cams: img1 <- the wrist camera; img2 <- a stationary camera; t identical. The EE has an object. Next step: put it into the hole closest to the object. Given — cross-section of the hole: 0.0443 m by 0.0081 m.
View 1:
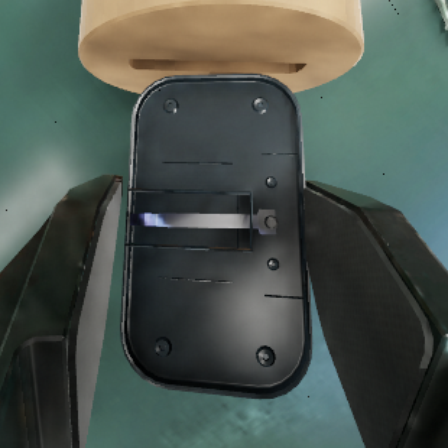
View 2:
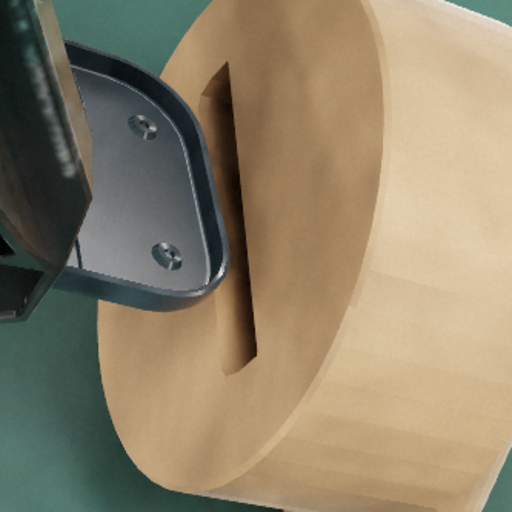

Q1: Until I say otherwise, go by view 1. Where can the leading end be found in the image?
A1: (214, 76)
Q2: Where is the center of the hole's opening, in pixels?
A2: (215, 66)
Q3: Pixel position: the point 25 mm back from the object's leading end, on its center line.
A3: (214, 177)
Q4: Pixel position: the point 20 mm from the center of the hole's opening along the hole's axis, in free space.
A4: (216, 144)
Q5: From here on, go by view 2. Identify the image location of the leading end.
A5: (209, 200)
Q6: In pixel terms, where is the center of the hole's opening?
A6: (225, 216)
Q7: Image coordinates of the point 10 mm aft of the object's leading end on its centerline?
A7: (137, 180)
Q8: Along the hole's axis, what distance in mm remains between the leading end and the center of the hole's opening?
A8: 3.3 mm
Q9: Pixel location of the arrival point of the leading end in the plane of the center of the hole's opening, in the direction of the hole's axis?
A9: (231, 206)
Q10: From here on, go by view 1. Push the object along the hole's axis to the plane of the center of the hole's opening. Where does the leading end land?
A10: (214, 64)
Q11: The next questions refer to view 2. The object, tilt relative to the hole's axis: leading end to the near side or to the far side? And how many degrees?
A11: 0 degrees
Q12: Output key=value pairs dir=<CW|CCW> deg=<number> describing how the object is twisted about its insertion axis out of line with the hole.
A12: dir=CCW deg=10
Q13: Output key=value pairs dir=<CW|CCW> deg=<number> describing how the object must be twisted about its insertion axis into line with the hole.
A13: dir=CW deg=10
